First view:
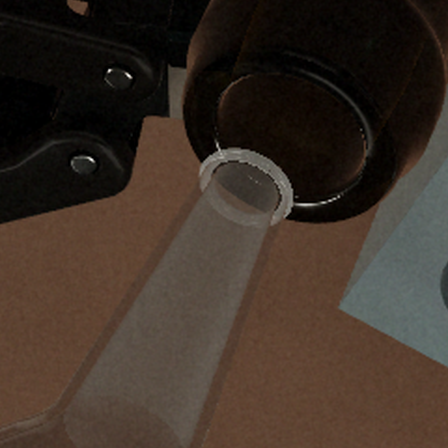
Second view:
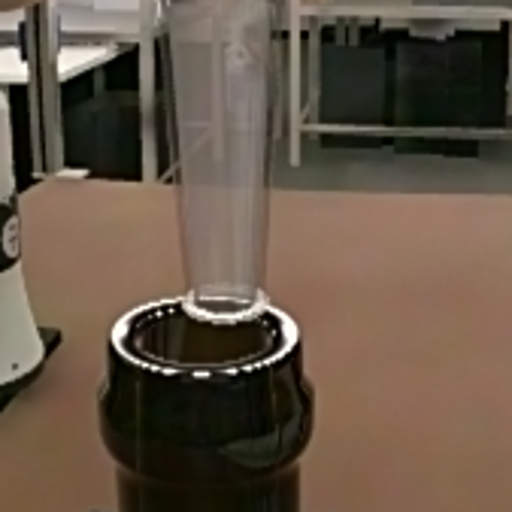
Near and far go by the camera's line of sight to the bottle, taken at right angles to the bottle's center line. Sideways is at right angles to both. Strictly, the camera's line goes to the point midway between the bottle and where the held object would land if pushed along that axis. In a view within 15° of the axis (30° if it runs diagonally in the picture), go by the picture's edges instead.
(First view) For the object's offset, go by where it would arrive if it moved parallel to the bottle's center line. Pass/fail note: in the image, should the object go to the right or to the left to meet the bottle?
To the right
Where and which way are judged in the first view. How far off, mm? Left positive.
2.2 mm
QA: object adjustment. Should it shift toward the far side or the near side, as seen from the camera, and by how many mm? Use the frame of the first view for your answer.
Near side, 4.4 mm
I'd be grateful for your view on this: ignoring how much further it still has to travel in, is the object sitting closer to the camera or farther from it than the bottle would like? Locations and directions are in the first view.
farther
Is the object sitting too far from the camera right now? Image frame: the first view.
Yes
